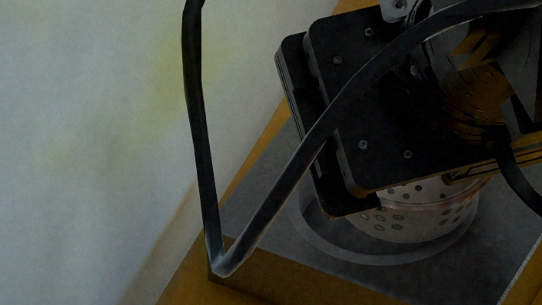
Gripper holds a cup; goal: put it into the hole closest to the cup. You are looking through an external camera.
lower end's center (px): [403, 183]
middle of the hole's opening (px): [381, 194]
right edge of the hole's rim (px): [465, 195]
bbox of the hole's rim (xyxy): [297, 135, 465, 255]
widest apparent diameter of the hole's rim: 168 px
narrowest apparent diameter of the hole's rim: 119 px
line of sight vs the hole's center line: 45°
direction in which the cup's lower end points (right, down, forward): [-0.05, 0.60, 0.80]
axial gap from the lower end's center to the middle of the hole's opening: 5.2 mm
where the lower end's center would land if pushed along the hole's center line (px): [402, 192]

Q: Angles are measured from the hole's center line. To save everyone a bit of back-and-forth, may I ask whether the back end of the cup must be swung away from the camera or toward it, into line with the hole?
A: Away

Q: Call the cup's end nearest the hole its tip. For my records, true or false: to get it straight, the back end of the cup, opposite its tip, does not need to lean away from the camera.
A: False

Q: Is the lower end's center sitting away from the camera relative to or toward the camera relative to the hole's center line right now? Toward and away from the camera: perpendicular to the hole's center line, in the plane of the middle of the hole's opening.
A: away

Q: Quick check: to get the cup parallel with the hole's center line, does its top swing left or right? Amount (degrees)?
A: left, 4°

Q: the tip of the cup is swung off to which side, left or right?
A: left

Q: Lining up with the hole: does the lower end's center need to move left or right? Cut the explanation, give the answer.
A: left
